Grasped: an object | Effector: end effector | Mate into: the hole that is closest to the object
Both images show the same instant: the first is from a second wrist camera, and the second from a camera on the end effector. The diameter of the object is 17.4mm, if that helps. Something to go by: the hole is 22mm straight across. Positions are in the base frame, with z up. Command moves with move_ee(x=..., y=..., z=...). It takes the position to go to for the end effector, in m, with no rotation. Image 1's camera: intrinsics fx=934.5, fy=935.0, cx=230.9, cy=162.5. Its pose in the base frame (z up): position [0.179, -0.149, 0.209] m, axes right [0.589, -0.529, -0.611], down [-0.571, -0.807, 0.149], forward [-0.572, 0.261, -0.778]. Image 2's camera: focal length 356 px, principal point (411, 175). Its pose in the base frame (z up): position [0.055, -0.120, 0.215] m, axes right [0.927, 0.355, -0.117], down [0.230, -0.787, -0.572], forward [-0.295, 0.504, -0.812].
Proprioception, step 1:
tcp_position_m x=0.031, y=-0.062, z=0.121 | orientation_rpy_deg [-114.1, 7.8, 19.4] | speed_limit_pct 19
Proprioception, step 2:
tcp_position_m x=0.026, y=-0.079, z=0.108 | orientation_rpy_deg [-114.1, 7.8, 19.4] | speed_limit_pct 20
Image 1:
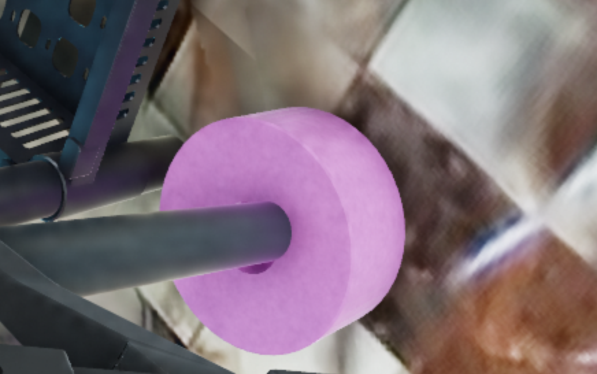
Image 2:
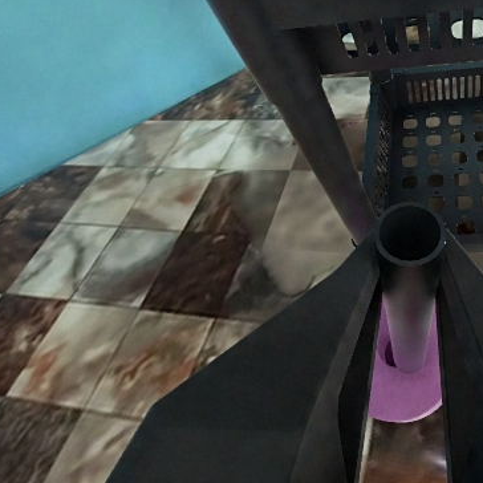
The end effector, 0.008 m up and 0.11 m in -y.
move_ee(x=0.026, y=-0.189, z=0.116)

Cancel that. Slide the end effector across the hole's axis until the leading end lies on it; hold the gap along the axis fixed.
move_ee(x=0.016, y=-0.076, z=0.108)

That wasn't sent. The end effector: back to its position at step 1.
move_ee(x=0.031, y=-0.062, z=0.121)
